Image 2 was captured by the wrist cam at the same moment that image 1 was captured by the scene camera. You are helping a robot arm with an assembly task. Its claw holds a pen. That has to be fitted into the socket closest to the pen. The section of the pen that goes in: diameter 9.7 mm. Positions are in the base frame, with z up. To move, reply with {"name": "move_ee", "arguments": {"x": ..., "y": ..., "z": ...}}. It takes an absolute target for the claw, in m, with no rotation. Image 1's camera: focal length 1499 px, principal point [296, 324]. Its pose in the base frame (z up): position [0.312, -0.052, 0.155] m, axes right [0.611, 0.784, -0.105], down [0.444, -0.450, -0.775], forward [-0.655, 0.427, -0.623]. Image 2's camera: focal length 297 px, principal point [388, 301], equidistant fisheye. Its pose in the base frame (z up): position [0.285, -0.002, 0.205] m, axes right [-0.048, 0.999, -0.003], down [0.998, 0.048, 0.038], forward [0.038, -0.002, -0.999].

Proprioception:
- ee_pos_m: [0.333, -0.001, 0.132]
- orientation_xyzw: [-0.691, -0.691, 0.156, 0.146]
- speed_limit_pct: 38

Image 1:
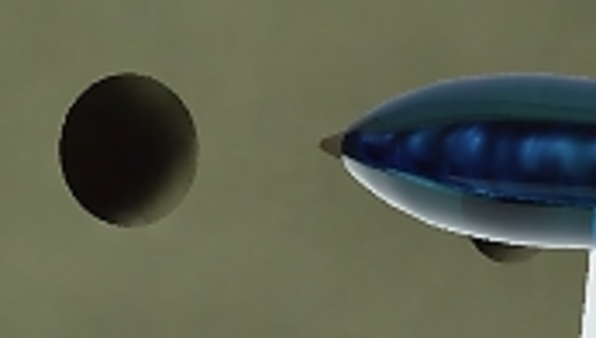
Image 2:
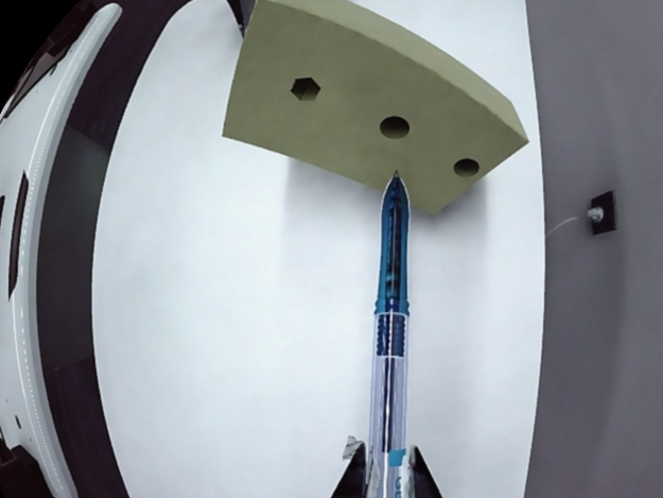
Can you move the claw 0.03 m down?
{"name": "move_ee", "arguments": {"x": 0.333, "y": -0.001, "z": 0.102}}
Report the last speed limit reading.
38%
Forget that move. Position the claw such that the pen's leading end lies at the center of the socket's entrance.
{"name": "move_ee", "arguments": {"x": 0.308, "y": -0.003, "z": 0.121}}
